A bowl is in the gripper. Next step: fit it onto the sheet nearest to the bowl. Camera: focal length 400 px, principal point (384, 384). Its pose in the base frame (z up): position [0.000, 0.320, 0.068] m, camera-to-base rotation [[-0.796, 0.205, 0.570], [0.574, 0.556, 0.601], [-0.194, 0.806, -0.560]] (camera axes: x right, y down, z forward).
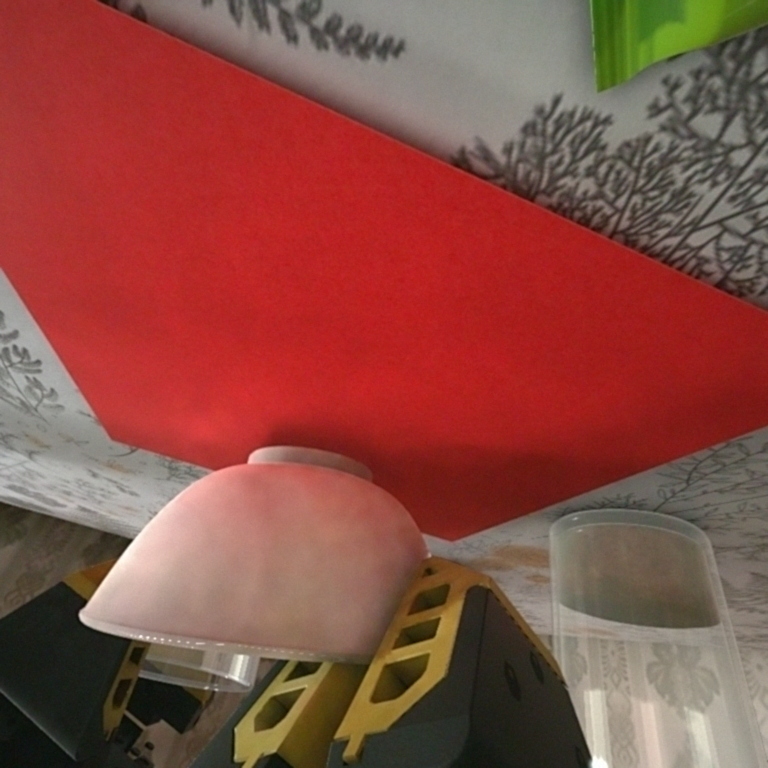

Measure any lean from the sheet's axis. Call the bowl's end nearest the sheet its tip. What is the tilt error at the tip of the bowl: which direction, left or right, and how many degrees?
Left, 7°
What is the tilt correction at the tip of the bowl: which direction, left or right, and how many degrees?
Right, 7°
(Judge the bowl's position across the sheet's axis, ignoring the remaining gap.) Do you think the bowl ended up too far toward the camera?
No
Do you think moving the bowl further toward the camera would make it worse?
No
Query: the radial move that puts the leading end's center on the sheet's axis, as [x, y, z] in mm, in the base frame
[-24.5, -18.6, 0.0]
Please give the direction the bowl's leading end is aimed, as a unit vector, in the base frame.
[0.01, -0.14, -0.99]
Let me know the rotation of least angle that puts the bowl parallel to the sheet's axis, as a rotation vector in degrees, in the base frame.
[8, 1, 0]
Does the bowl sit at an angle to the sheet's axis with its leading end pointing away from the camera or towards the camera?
towards
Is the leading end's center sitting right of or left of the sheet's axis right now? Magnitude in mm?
left, 1.1 mm
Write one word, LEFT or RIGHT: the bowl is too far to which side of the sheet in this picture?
LEFT
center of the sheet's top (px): (329, 422)
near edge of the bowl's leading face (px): (318, 449)
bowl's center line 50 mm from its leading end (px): (285, 605)
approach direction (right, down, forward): [0.19, -0.81, 0.56]
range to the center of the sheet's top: 14.5 cm
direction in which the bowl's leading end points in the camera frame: [0.10, -0.88, 0.47]
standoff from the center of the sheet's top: 6.3 mm
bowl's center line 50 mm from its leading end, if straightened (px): (269, 602)
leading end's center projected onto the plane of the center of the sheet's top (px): (316, 453)
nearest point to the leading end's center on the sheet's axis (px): (324, 438)
